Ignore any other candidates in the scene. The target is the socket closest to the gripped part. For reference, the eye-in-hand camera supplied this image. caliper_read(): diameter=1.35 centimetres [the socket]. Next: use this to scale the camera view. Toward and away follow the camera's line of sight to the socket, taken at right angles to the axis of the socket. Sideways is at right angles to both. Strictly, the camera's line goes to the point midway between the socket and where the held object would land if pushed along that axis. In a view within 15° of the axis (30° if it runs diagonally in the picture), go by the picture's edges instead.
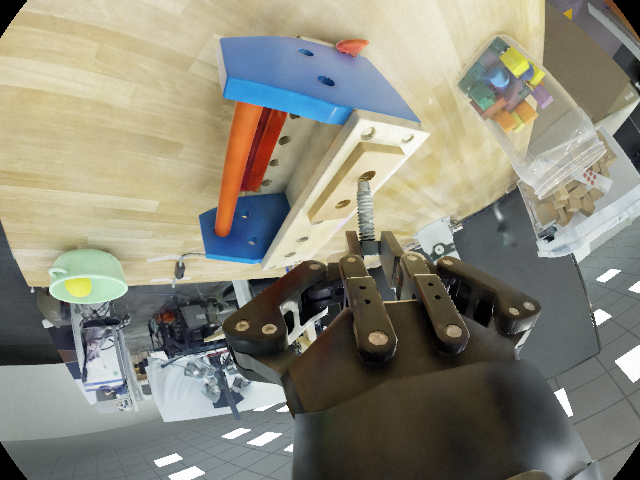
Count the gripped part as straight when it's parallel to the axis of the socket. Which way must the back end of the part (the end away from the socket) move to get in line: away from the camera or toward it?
Toward it

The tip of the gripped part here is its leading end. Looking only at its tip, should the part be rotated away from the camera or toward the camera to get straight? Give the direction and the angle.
Away from the camera, 6°

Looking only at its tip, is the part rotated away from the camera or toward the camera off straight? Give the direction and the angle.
Toward the camera, 6°

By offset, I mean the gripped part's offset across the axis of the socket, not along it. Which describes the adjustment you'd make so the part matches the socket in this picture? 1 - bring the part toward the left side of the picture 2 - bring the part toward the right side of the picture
2

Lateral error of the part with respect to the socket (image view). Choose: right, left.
Left

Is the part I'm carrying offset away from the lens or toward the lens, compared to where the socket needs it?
It's offset toward the lens.

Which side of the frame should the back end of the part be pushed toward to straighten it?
Right
